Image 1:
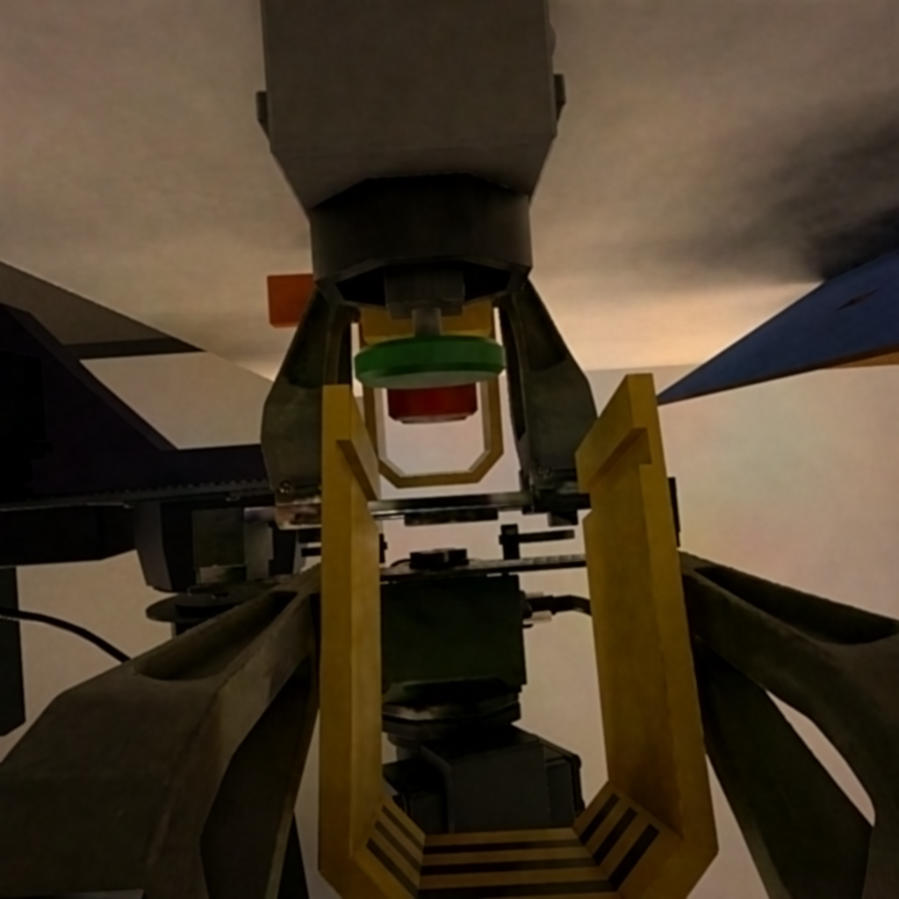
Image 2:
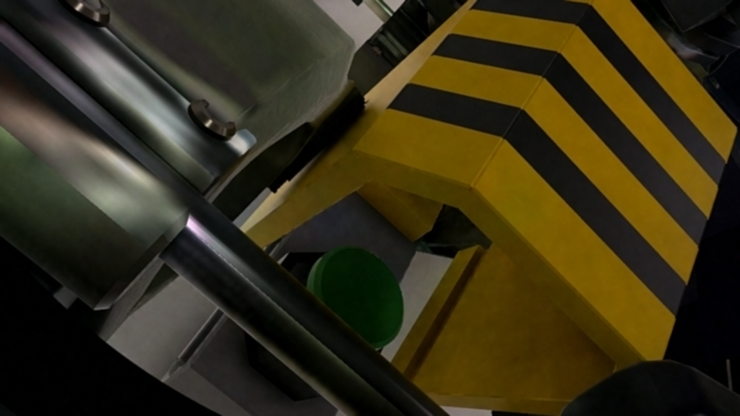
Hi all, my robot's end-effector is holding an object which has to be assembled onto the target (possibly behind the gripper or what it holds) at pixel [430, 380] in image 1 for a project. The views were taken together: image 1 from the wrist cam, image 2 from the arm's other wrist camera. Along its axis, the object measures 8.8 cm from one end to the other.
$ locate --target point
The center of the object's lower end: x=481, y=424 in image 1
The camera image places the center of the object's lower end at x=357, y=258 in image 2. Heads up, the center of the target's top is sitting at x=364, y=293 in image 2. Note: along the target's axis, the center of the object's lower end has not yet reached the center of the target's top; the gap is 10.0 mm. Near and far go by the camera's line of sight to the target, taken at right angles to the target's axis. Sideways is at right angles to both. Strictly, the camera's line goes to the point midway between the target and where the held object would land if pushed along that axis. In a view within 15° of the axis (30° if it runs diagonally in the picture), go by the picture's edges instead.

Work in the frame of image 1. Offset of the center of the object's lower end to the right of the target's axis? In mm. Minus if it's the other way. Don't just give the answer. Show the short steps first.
Leading end at x=481, y=424, target at x=430, y=380
Gap along the axis ≈ 10.0 mm
Pushed straight on, it lands at x=478, y=377
Its miss has a component of 47.9 px to the right
Scale that way ≈ 4.7 px/mm
Offset = 47.9 / 4.7 = 10.2 mm
=> 10.2

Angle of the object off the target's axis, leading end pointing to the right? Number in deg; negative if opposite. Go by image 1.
1

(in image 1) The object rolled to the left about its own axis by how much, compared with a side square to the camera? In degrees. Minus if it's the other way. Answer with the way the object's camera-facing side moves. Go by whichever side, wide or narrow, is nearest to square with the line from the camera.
-4

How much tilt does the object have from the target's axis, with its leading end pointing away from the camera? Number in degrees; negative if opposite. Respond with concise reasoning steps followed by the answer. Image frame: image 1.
If it were straight, the object would be seen about 88° from end-on
It's seen about 71° from end-on
Its back end leans 88 - 71 = 17° nearer to the camera, so its leading end points further from the camera
=> 17
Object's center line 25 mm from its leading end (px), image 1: x=488, y=541
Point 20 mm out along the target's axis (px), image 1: x=437, y=474
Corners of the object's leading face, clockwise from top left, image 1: x=322, y=384, x=653, y=372, x=594, y=451, x=357, y=461
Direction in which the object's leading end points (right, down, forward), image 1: [-0.04, -0.96, 0.29]
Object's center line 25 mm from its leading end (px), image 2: x=403, y=240
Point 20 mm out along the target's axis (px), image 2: x=406, y=267
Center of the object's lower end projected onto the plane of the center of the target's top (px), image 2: x=337, y=272

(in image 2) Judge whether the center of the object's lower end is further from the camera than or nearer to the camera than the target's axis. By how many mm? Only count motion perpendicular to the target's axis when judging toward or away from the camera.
Nearer, 4.0 mm
